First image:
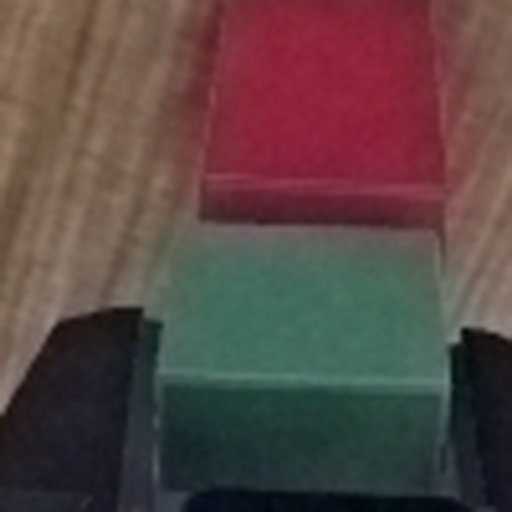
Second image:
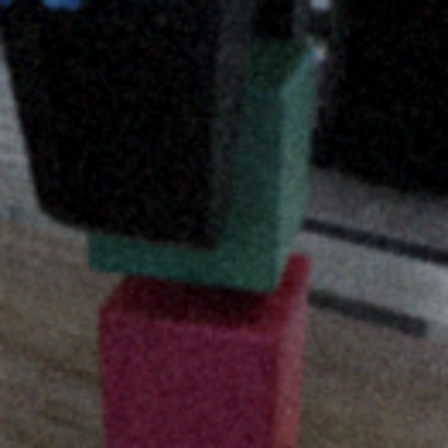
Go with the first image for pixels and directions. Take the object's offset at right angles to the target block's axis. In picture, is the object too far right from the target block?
No
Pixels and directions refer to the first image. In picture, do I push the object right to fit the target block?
Yes
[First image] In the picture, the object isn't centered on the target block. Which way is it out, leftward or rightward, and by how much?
Leftward, 1.9 mm
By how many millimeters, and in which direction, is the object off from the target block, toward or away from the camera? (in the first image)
1.7 mm away from the camera
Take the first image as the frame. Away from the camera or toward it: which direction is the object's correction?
Toward the camera.
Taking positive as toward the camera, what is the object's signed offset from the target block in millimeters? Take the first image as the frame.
-1.7 mm
